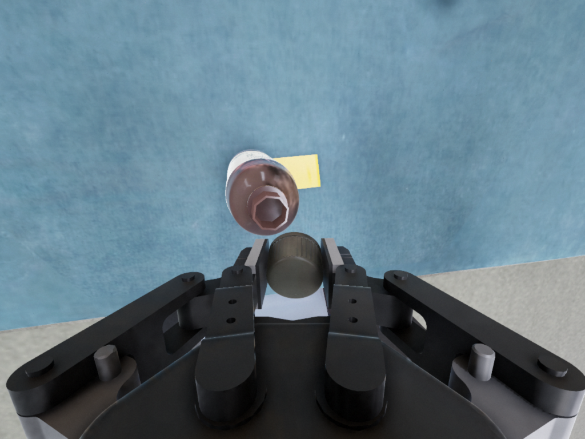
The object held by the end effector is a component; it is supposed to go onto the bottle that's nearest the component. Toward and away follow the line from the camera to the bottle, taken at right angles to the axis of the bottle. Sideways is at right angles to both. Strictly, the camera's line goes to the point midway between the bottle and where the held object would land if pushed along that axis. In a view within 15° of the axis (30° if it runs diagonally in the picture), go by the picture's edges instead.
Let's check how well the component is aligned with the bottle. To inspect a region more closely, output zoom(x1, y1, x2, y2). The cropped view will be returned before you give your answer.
zoom(220, 190, 350, 320)
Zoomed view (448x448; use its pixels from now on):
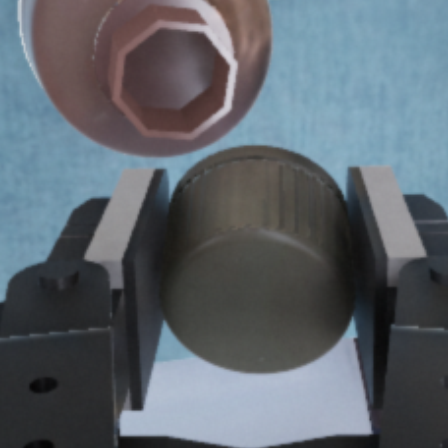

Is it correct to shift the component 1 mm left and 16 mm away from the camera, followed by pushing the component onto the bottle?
No. That move goes the wrong way. Tilt the component's rear end 18.7 degrees right and 9.8 degrees towards the camera, pivoting on its leading end. Move the component 1 mm left and 16 mm towards the camera. Then guide it straight on.
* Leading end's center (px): (258, 221)
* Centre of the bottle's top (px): (175, 81)
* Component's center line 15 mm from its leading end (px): (257, 286)
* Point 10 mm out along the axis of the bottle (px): (183, 95)
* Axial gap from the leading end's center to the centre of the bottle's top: 38 mm
